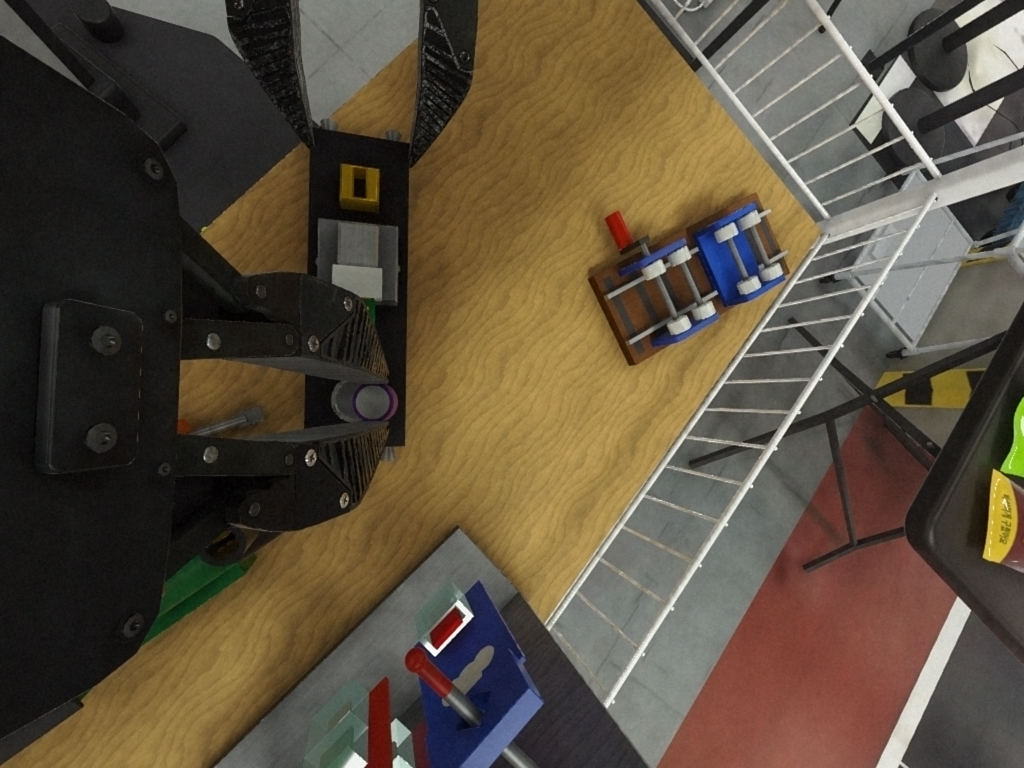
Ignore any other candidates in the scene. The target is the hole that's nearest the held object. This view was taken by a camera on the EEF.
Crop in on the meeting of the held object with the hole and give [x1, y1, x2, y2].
[290, 320, 440, 470]
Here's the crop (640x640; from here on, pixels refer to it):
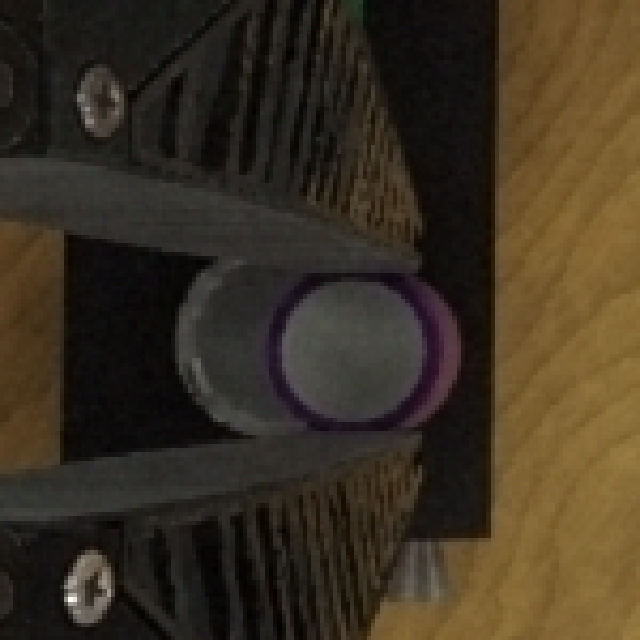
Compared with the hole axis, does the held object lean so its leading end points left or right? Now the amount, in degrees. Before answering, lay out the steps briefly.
Leading end at (376, 351)
10 mm back along its center line: (352, 350)
If it were straight, that would be at (378, 353)
The difference has a component of 25.3 px left
At about 10.15 px/mm, that's 25.3 / 10.15 = 2.5 mm
Its back end leans asin(2.5 / 10) = 14° that way, so its leading end points right
Final answer: 14° right
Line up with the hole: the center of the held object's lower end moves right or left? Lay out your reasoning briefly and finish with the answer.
Leading end at (376, 351), hole at (282, 338)
Gap along the axis ≈ 15.8 mm
Pushed straight in, it lands at (375, 348)
Its miss has a component of 92.4 px right
Scale that way ≈ 9.14 px/mm
Offset = 92.4 / 9.14 = 10.1 mm
Final answer: left
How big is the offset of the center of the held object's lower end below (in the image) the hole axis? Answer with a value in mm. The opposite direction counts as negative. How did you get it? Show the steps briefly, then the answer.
Leading end at (376, 351), hole at (282, 338)
Gap along the axis ≈ 15.8 mm
Pushed straight in, it lands at (375, 348)
Its miss has a component of 10.4 px toward the bottom of the picture
Scale that way ≈ 8.72 px/mm
Offset = 10.4 / 8.72 = 1.2 mm
Final answer: 1.2
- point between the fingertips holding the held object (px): (375, 350)
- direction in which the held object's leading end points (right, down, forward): [-0.04, 0.05, 1.00]
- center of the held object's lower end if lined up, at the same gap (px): (277, 340)
